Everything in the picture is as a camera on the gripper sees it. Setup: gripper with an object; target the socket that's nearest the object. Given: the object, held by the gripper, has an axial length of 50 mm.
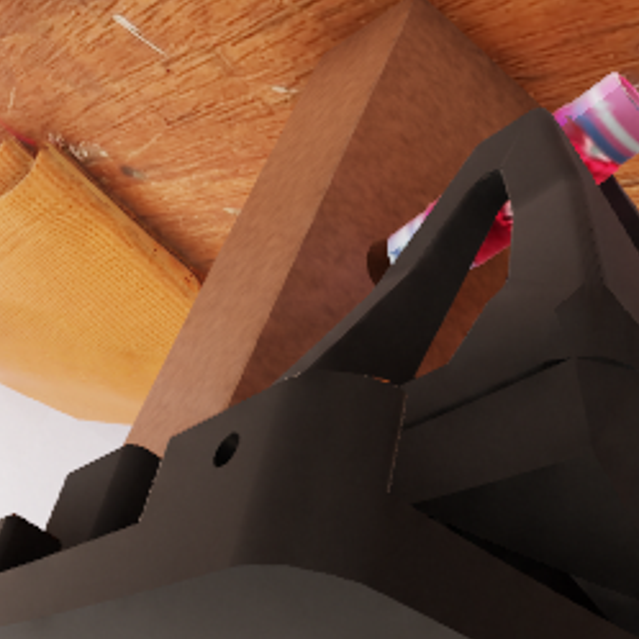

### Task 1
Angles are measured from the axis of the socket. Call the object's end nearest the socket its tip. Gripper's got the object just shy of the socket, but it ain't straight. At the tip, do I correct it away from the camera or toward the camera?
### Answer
Away
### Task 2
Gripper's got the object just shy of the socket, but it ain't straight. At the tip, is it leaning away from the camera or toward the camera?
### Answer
Toward
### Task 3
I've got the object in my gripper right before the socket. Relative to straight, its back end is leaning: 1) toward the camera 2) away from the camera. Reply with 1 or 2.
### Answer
2
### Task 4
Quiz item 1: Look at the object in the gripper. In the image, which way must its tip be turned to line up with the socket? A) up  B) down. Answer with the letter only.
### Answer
A
